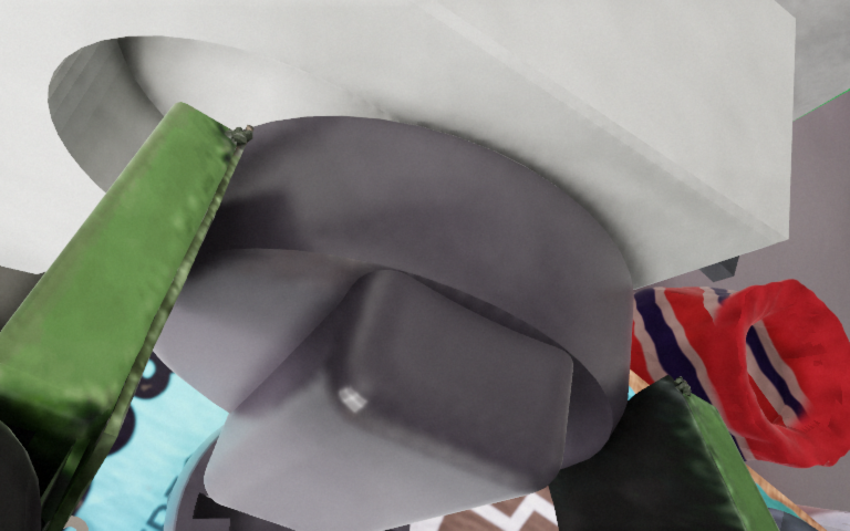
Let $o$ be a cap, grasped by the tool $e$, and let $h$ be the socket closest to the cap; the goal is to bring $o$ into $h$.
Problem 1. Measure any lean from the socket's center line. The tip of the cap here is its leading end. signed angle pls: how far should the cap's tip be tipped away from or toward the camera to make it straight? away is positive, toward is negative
-8°

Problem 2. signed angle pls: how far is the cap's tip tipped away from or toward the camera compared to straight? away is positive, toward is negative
+8°

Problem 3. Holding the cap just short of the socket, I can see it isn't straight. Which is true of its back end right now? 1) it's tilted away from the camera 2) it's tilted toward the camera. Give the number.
2

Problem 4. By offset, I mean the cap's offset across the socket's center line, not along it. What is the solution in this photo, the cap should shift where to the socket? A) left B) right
A
